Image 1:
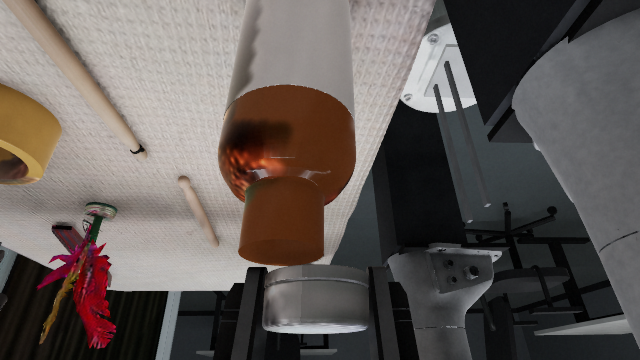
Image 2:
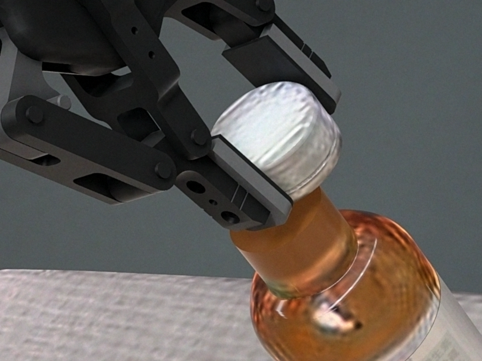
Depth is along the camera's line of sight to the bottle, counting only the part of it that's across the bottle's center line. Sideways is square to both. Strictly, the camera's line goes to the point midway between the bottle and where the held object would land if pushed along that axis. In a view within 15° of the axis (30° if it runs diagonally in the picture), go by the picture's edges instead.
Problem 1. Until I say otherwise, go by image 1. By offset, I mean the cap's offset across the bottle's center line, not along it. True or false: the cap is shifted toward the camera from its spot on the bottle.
False

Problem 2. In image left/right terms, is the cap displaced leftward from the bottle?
No

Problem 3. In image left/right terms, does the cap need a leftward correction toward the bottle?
Yes
